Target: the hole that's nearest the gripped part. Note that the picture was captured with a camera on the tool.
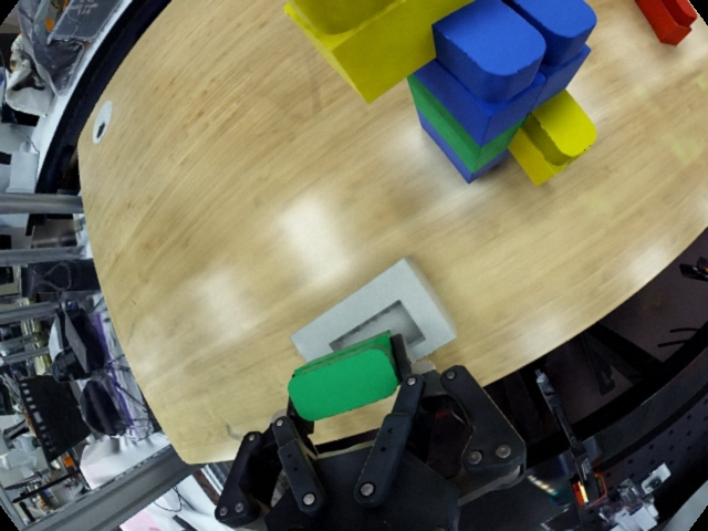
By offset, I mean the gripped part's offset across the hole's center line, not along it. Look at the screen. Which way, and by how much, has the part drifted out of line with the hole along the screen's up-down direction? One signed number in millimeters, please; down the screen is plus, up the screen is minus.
+15.8 mm
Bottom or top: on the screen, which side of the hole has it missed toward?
bottom
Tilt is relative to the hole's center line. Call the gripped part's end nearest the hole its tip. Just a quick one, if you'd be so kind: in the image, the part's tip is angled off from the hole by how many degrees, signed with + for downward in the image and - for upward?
+12°
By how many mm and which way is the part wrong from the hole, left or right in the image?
10.2 mm left
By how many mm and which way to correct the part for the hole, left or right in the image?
10.2 mm right
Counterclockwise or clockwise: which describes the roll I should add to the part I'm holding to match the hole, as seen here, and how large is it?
Counterclockwise, 10°.
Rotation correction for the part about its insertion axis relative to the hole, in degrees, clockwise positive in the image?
-10
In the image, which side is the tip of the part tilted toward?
Left
